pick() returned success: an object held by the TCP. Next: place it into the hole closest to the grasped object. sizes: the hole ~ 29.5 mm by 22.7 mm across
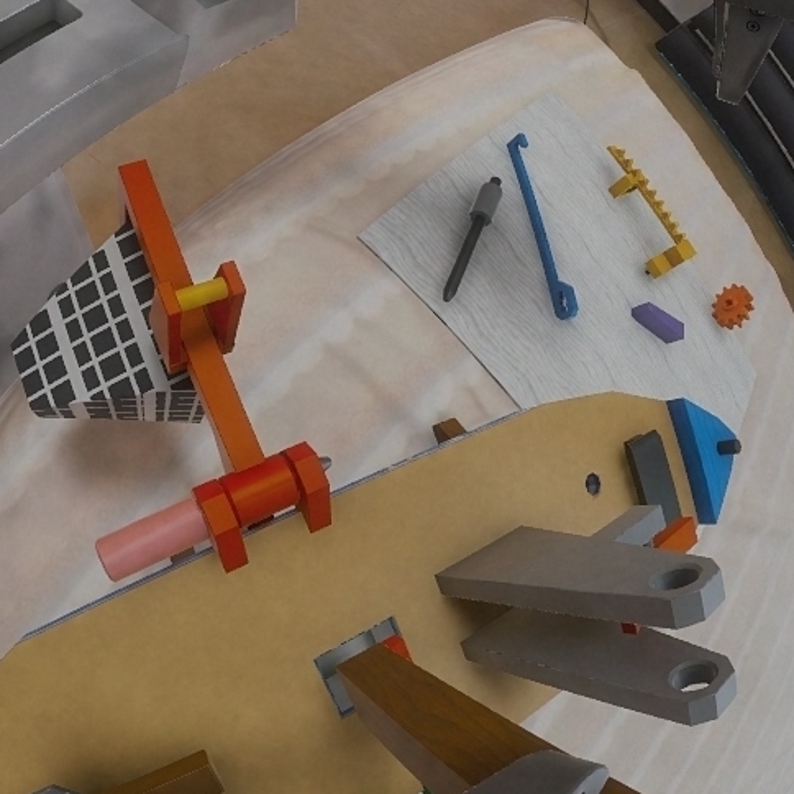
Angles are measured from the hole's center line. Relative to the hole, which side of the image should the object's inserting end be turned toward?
Left

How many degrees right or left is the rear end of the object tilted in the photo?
1.8° left.

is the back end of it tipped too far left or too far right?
left

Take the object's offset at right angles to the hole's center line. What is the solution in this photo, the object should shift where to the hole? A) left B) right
B

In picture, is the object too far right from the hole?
No

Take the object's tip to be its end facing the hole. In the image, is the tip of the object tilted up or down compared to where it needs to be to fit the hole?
up

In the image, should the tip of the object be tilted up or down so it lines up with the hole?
down

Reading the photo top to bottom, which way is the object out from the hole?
Toward the top

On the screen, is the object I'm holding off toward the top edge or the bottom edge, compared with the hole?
top

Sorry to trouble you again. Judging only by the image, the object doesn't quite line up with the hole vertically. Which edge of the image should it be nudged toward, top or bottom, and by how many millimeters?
Bottom, 1.1 mm
